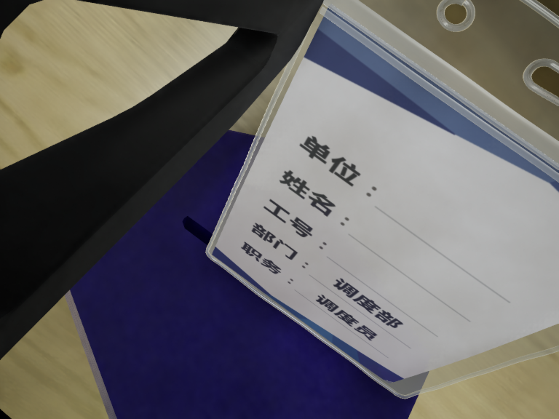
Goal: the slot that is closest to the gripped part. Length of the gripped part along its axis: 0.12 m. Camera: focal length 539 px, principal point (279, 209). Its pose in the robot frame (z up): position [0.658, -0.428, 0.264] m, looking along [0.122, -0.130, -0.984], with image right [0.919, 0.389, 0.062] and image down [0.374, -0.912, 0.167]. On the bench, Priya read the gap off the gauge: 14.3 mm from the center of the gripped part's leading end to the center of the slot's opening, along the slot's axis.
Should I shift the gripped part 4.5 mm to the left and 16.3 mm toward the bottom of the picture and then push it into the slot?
No. That move goes the wrong way. Move the gripped part 4.5 mm to the left and 16.3 mm toward the top of the picture. Then slide it straight in.
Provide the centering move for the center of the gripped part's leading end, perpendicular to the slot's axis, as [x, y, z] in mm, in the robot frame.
[-8.9, 11.3, -8.8]
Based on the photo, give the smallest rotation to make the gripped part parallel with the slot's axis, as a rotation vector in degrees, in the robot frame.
[1, 0, 0]
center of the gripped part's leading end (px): (301, 325)
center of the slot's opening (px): (274, 287)
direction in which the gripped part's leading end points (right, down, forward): [-0.29, 0.44, 0.85]
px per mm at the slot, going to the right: 2.8
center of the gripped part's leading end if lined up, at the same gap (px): (287, 274)
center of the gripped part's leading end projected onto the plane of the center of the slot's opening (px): (287, 336)
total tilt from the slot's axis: 1°
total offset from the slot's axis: 16.9 mm
